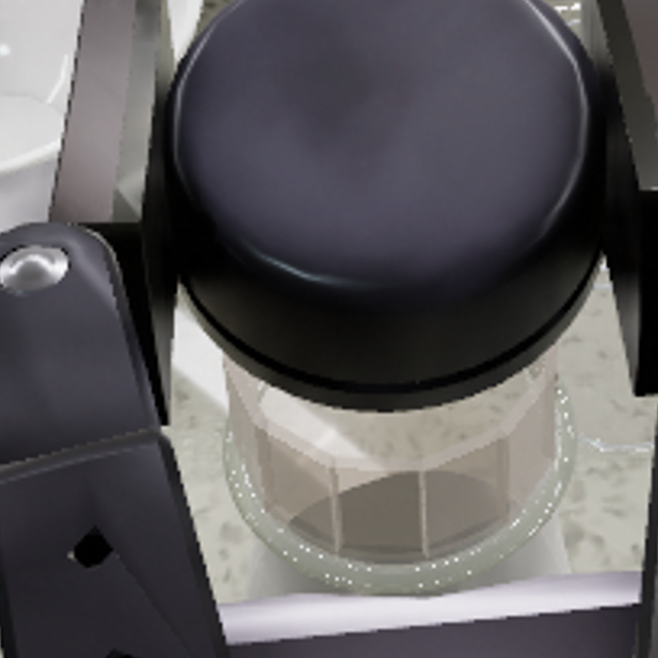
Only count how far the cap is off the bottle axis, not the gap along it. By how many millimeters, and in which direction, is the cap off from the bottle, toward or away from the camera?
6.2 mm toward the camera

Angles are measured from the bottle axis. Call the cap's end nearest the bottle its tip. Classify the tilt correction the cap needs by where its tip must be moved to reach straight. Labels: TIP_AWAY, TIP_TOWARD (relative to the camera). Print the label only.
TIP_TOWARD
